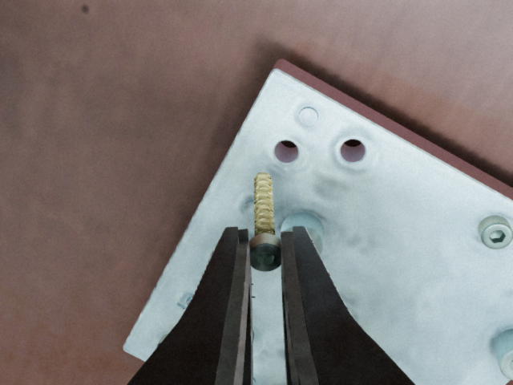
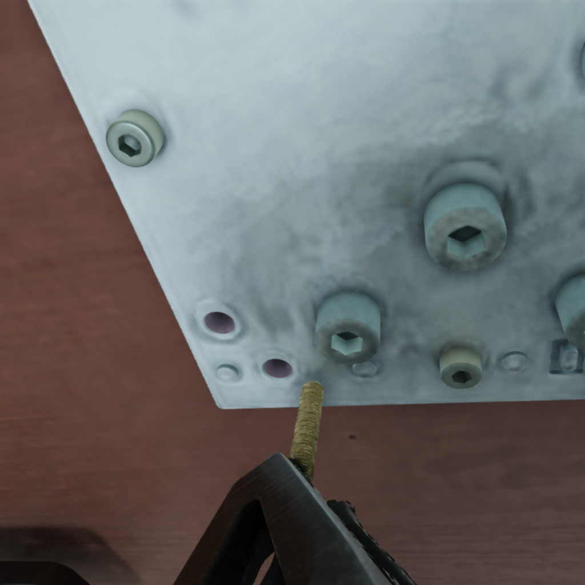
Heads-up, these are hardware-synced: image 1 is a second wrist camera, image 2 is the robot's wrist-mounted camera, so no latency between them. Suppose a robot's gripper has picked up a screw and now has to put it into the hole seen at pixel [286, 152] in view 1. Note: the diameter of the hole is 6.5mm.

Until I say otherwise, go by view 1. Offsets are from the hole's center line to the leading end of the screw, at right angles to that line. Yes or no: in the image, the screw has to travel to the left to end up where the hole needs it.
No
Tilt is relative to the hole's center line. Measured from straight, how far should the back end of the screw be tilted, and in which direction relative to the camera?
5°, toward the camera
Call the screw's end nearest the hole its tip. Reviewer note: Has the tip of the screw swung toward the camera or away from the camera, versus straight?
The tip has swung 5° toward the camera.
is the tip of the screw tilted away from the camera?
no
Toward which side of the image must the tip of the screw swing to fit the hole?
Right
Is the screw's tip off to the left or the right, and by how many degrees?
The left, 11°
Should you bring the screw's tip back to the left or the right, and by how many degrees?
The right, 11°
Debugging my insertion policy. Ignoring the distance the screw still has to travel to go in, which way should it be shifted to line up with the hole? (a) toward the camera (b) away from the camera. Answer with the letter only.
a
